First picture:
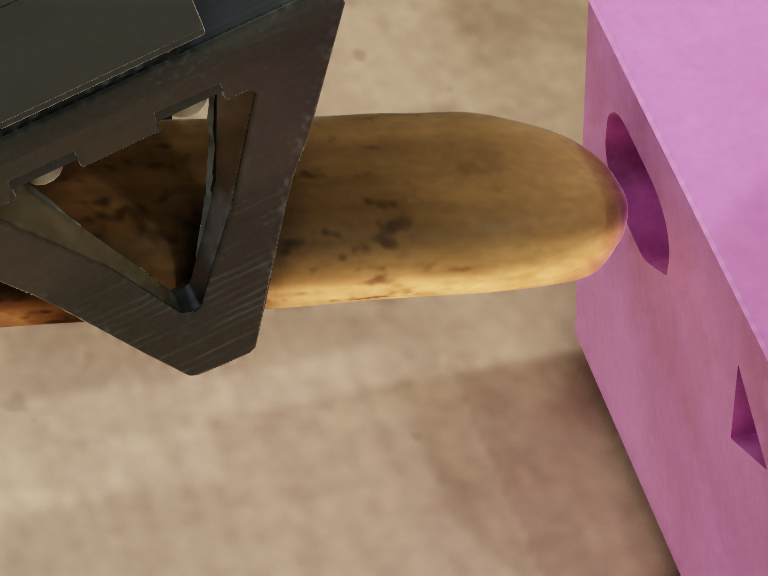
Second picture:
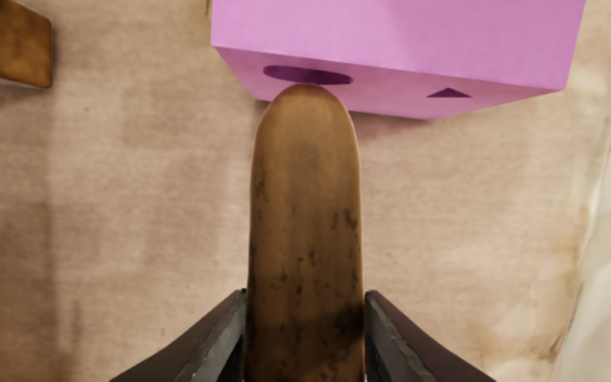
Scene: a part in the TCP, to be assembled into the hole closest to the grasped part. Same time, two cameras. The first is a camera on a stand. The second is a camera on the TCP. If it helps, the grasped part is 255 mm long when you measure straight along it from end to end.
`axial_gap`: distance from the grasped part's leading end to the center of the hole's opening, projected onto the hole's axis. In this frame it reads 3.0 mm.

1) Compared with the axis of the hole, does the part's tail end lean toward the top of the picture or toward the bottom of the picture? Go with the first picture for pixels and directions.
Up
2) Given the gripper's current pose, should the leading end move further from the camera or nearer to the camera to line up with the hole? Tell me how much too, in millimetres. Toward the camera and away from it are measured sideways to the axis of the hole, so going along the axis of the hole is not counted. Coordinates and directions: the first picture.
0.0 mm
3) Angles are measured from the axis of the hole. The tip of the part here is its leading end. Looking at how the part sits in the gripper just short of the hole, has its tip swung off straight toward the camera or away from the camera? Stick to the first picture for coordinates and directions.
Its tip has swung 14° away from the camera.
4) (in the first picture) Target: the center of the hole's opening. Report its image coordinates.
[636, 197]
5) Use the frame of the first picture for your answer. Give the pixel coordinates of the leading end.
[619, 201]
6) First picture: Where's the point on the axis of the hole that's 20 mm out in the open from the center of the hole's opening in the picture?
[520, 220]
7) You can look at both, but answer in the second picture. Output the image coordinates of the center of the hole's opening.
[307, 76]
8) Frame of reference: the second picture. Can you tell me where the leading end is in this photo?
[307, 85]
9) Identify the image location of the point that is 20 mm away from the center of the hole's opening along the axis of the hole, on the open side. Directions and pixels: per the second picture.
[301, 133]
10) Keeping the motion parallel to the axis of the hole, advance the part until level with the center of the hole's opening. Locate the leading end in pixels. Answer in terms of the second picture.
[307, 76]
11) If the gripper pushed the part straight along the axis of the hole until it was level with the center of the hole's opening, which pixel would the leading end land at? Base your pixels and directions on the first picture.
[636, 197]
